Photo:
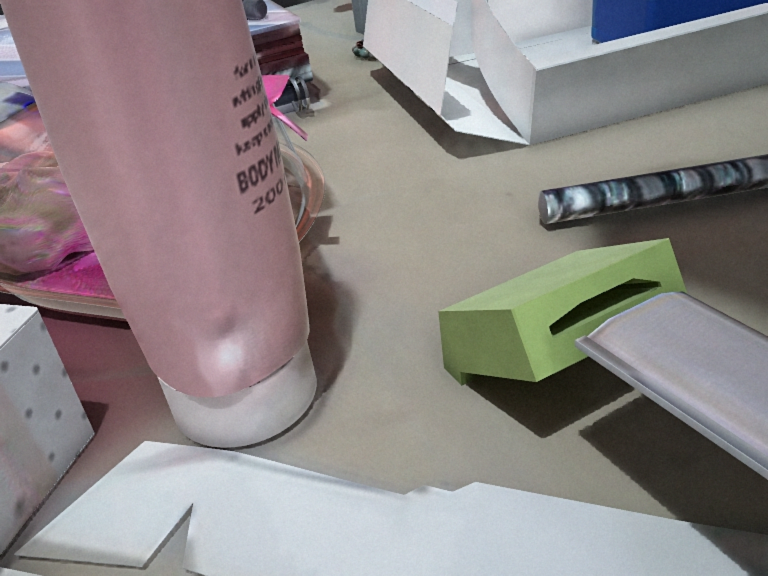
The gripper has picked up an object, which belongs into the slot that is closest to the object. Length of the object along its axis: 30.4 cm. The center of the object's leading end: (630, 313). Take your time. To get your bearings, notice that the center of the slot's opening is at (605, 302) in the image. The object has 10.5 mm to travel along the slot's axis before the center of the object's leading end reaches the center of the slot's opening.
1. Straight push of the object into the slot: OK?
No. Swing the object's back end 26° toward the top of the picture and 11° toward the viewer, pivoting on its leading end. Move the object 3 mm toward the top of the picture and 2 mm away from the viewer. Then guide it straight in.
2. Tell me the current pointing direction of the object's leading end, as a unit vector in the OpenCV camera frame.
[-0.49, -0.41, 0.77]
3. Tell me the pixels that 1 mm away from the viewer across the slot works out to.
3.6
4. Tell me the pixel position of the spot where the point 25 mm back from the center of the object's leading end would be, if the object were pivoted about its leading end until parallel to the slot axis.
(716, 312)
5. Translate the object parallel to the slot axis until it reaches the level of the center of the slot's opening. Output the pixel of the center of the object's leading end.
(600, 314)
